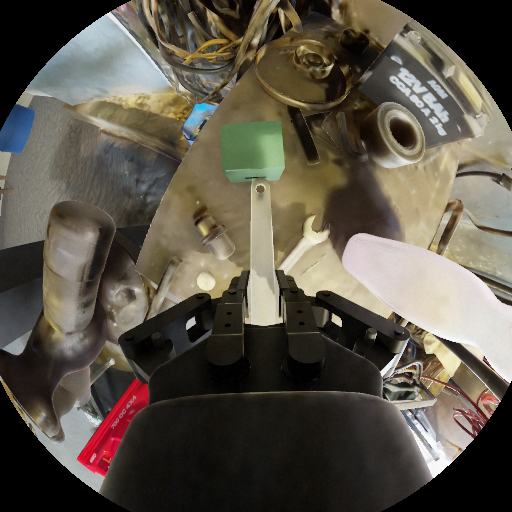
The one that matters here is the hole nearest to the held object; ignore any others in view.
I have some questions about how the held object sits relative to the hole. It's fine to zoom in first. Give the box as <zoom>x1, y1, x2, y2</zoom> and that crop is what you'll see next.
<zoom>220, 140, 320, 240</zoom>
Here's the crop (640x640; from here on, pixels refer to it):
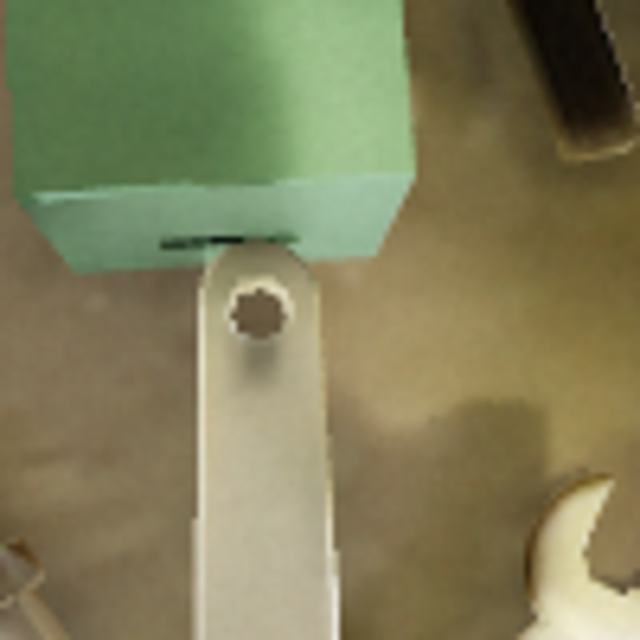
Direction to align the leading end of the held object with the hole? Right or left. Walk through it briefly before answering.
Leading end at (256, 240), hole at (229, 240)
Gap along the axis ≈ 1.1 mm
Pushed straight in, it lands at (256, 232)
Its miss has a component of 27.5 px right
Scale that way ≈ 7.78 px/mm
Offset = 27.5 / 7.78 = 3.5 mm
So: Left
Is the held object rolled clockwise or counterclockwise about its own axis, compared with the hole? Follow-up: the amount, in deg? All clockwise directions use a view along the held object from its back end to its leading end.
1 degree clockwise
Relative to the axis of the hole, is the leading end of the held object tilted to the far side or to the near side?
Far side
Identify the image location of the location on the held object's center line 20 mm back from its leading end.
(261, 390)
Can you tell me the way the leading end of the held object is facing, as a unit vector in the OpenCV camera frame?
[-0.02, -1.00, -0.05]
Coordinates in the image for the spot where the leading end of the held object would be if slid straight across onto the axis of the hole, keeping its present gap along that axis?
(229, 248)
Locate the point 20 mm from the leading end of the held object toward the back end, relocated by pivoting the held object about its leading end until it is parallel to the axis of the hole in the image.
(265, 394)
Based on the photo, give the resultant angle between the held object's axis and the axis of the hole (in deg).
8
